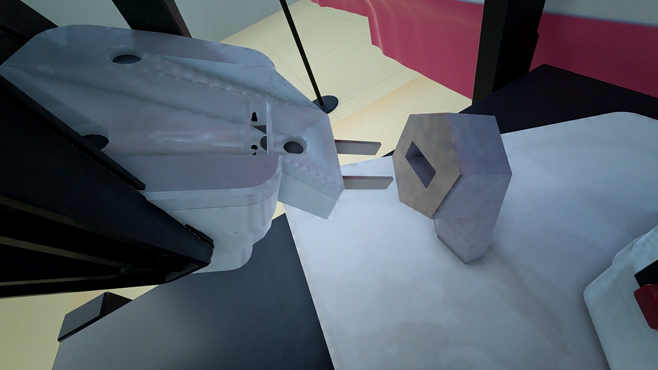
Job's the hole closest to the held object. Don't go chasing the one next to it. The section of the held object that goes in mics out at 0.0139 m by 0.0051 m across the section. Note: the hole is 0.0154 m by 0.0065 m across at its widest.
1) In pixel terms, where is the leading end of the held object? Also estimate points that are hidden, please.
(383, 165)

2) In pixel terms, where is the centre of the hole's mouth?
(419, 163)

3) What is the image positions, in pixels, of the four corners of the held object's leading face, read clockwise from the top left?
(380, 141), (394, 179), (386, 189), (374, 152)

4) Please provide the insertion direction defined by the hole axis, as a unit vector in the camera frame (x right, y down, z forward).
[0.96, -0.02, 0.27]

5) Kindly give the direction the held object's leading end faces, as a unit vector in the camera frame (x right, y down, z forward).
[0.96, 0.00, 0.29]

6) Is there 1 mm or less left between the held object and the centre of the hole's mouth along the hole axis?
No

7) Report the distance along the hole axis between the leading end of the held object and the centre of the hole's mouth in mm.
11.8 mm

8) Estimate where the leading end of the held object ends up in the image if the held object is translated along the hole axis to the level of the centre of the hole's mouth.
(418, 165)

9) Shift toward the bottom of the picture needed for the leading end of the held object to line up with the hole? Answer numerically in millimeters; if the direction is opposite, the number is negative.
-0.5

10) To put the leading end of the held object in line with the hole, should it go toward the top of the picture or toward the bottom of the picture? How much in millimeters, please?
Up, 0.5 mm

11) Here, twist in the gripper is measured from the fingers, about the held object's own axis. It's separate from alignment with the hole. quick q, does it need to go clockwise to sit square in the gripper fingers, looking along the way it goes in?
no

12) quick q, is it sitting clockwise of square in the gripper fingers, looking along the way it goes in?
yes

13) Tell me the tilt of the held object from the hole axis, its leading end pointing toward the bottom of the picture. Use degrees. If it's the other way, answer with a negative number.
1

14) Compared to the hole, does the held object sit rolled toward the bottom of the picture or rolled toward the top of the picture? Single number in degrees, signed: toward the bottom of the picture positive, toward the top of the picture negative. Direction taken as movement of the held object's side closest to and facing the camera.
13

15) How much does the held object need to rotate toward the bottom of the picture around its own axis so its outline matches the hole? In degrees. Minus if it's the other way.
-13

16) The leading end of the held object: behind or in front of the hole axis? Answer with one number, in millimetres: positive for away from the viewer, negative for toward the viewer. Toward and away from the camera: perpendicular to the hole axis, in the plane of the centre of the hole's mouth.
0.3

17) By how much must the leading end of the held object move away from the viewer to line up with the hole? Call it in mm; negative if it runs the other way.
-0.3

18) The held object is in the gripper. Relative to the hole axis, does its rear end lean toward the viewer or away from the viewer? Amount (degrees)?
Toward, 1°
